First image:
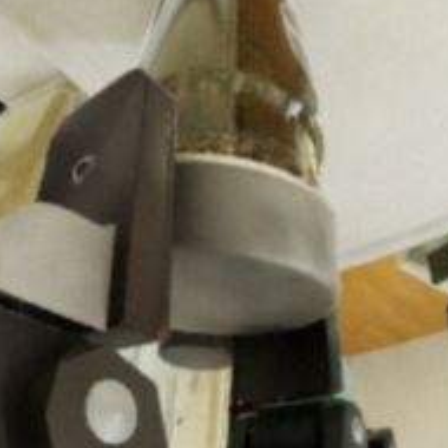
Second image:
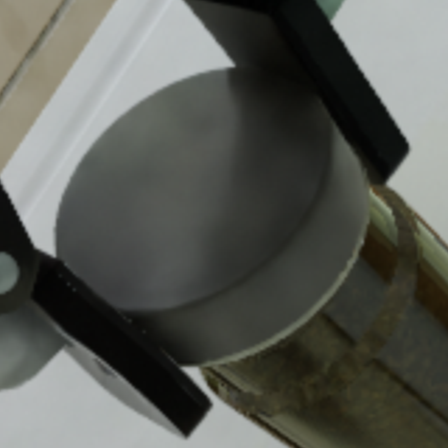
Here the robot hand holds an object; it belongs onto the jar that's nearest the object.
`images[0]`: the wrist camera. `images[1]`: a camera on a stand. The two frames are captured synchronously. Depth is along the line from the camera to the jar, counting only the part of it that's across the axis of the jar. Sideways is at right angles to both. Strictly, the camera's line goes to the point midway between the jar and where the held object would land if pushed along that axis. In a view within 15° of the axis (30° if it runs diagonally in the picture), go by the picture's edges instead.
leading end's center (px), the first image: (207, 229)
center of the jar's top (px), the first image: (213, 207)
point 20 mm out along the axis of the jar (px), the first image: (205, 305)
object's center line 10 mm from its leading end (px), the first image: (202, 283)
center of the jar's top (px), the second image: (256, 251)
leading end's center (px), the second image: (231, 238)
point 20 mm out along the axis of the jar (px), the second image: (173, 181)
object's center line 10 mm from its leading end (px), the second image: (199, 198)
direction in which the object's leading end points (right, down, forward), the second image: [0.33, 0.49, 0.81]
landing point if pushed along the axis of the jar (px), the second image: (253, 257)
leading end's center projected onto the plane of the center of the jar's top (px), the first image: (209, 204)
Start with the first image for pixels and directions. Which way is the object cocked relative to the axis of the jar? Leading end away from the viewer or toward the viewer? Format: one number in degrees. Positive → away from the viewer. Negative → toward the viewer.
-9.7
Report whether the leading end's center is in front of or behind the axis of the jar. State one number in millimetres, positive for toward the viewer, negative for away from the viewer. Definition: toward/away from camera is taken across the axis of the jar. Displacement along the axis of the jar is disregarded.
0.6
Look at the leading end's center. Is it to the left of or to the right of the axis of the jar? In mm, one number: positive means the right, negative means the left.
-0.8
